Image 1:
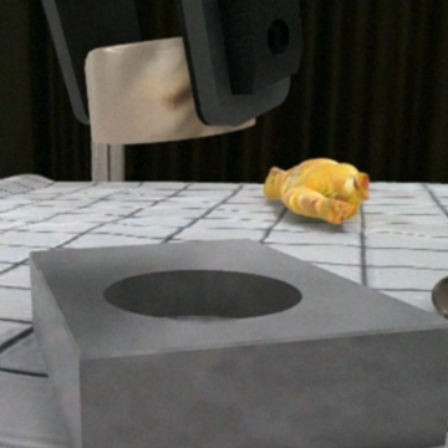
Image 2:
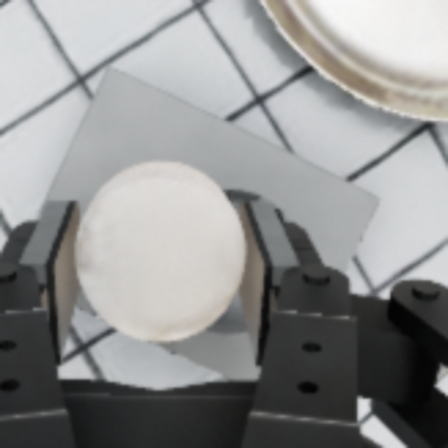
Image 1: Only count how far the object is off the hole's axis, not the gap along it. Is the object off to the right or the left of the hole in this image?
The left
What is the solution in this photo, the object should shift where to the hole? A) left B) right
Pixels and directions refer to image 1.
B
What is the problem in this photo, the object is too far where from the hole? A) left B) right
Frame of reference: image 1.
A
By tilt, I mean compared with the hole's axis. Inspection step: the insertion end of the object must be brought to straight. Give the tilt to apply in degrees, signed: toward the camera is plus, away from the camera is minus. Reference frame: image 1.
6°
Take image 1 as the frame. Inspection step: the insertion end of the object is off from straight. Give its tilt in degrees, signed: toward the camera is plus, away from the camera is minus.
-6°
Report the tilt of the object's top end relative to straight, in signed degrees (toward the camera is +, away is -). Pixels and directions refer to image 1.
+6°
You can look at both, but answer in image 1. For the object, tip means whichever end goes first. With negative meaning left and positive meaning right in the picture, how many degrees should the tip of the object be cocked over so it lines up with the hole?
-4°
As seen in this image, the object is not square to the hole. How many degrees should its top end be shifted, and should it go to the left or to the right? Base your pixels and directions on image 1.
4 degrees, to the right
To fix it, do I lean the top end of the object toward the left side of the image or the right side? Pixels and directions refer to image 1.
Right side
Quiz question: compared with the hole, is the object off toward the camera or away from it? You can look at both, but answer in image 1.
Away from it
